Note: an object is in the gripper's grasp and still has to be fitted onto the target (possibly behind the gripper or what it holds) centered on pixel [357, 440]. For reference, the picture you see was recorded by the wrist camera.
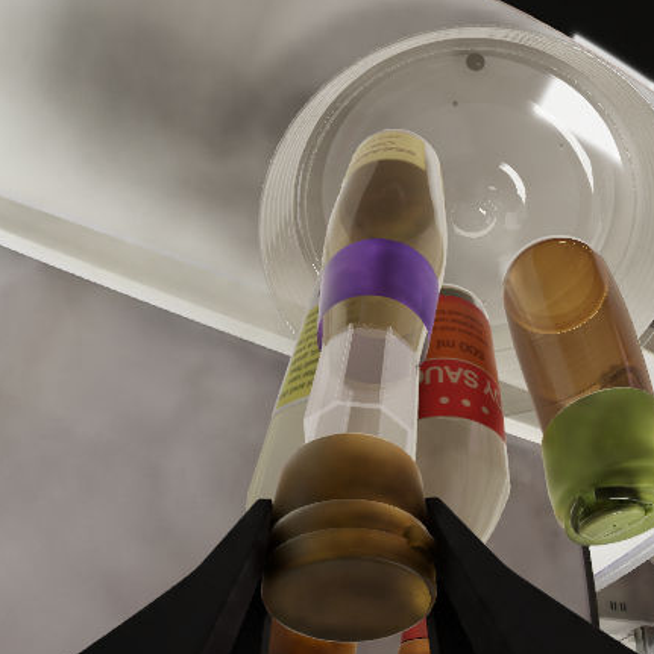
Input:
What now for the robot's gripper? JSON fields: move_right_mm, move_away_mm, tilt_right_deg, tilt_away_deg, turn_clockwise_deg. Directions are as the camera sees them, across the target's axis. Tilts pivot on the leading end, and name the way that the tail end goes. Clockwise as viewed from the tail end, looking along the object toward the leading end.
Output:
{"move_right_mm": 0.2, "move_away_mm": -3.2, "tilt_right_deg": -6, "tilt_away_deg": 11, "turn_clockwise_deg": 0}
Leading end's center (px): [349, 486]
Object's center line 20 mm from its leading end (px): [349, 553]
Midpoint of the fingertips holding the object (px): [348, 519]
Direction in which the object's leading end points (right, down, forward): [0.02, -0.46, 0.89]
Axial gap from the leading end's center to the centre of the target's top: 11.9 mm
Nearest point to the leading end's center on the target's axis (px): [351, 479]
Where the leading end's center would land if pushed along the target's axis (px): [355, 448]
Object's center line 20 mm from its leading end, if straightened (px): [337, 561]
